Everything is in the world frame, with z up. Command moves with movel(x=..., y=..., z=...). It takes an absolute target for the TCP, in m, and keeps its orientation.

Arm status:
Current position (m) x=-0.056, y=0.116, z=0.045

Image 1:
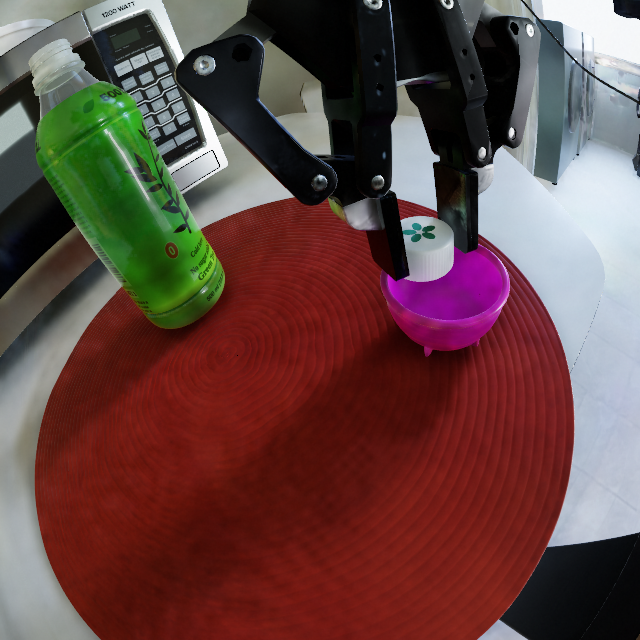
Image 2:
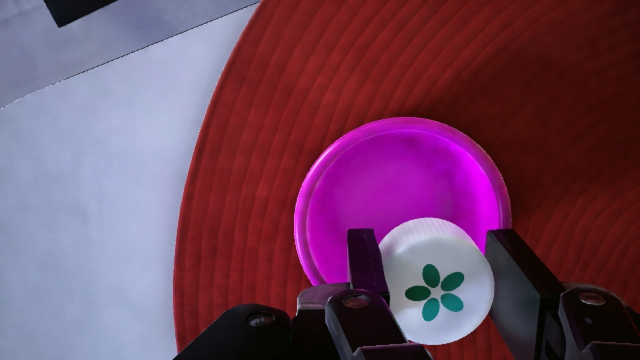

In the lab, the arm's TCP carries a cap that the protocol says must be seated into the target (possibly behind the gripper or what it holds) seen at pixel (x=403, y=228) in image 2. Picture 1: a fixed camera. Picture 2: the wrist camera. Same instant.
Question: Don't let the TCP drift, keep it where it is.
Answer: movel(x=-0.056, y=0.116, z=0.045)
